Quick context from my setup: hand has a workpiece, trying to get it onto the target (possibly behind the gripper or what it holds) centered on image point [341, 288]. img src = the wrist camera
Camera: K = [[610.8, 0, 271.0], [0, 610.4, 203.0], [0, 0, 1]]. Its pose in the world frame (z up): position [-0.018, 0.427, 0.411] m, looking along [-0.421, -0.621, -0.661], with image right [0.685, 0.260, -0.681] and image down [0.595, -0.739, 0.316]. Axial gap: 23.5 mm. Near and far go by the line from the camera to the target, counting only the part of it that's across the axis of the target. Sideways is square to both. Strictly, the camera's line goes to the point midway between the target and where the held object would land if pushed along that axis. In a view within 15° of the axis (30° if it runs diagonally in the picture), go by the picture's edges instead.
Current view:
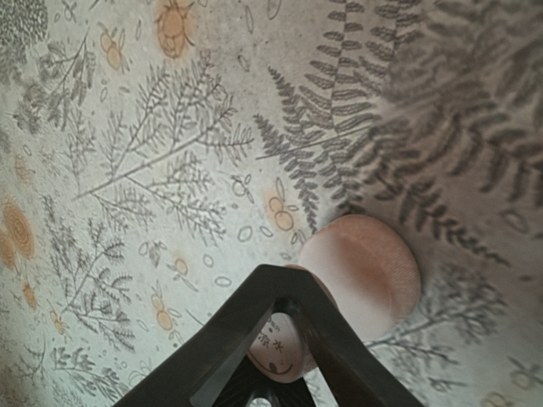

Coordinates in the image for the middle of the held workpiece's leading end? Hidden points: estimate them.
[304, 312]
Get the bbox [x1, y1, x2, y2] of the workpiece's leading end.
[269, 263, 344, 360]
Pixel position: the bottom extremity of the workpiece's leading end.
[332, 358]
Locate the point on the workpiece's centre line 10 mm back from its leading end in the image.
[278, 327]
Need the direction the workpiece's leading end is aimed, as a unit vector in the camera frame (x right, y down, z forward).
[0.73, -0.29, 0.62]
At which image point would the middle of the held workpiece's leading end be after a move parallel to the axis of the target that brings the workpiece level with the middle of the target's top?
[354, 279]
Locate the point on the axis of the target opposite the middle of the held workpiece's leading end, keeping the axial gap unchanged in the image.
[292, 321]
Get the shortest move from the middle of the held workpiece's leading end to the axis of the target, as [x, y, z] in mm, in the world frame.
[-2.2, -6.4, 0.0]
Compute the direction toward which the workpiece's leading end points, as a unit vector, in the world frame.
[0.07, 0.02, -1.00]
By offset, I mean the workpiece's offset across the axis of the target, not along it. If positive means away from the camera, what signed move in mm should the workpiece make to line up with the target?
+6.7 mm
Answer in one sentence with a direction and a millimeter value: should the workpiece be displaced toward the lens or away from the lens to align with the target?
It should be displaced 6.7 mm away from the lens.
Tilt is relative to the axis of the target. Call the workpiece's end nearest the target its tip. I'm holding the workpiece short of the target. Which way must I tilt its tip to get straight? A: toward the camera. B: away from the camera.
B
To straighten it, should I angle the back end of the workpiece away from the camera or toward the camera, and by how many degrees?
Toward the camera, 2 degrees
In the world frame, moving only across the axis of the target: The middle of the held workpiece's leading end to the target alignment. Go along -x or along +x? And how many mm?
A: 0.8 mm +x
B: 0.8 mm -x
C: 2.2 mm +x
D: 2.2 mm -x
D
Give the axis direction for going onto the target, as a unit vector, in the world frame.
[0.00, 0.00, -1.00]
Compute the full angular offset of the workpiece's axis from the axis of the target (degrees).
4
